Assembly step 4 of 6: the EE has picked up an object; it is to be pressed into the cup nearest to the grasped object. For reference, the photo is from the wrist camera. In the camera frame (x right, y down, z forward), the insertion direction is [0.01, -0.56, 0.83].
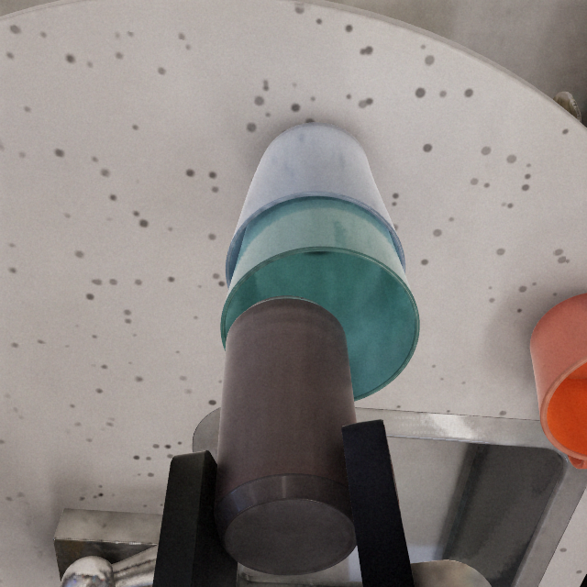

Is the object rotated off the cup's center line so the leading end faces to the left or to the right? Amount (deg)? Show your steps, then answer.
Leading end at (286, 334)
50 mm back along its center line: (290, 520)
If it were straight, that would be at (279, 508)
The difference has a component of 10.2 px to the right
At about 5.64 px/mm, that's 10.2 / 5.64 = 1.8 mm
Its rear end leans asin(1.8 / 50) = 2° that way, so its leading end points to the left
Answer: Left, 2°

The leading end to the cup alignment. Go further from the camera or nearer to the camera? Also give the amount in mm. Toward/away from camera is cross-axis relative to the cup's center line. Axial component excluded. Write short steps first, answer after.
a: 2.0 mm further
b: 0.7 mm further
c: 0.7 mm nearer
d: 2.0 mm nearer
Leading end at (286, 334), cup at (319, 332)
Gap along the axis ≈ 3.6 mm
Pushed straight in, it lands at (286, 325)
Its miss has a component of 6.6 px nearer to the camera
Scale that way ≈ 3.33 px/mm
Offset = 6.6 / 3.33 = 2.0 mm
Answer: a

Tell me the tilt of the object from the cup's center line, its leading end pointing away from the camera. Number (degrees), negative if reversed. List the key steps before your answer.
Leading end at (286, 334)
50 mm back along its center line: (290, 520)
If it were straight, that would be at (279, 508)
The difference has a component of 12.6 px further from the camera
At about 3.66 px/mm, that's 12.6 / 3.66 = 3.4 mm
Its rear end leans asin(3.4 / 50) = 4° that way, so its leading end points nearer to the camera
Answer: -4

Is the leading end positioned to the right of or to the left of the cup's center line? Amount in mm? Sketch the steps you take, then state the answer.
Leading end at (286, 334), cup at (319, 332)
Gap along the axis ≈ 3.6 mm
Pushed straight in, it lands at (286, 325)
Its miss has a component of 33.3 px to the left
Scale that way ≈ 4.17 px/mm
Offset = 33.3 / 4.17 = 8.0 mm
Answer: Left, 8.0 mm
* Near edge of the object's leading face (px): (285, 293)
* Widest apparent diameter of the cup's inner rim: 189 px
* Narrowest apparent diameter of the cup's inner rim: 149 px
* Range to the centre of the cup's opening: 16.8 cm
